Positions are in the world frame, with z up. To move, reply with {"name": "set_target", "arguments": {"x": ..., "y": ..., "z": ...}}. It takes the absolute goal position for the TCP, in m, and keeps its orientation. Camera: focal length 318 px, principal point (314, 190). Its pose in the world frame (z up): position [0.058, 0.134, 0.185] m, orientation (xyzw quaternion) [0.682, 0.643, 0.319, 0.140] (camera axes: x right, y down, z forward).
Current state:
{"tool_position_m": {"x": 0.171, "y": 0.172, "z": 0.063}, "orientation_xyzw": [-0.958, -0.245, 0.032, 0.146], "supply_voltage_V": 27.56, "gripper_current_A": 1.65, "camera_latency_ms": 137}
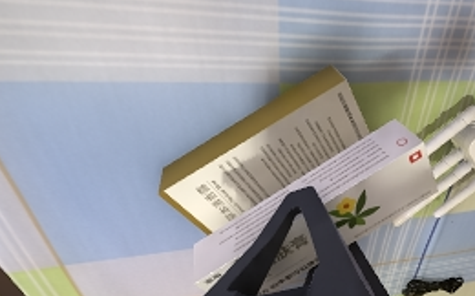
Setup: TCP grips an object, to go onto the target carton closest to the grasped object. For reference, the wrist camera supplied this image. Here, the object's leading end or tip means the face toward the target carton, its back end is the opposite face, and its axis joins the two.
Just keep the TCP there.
{"name": "set_target", "arguments": {"x": 0.171, "y": 0.172, "z": 0.063}}
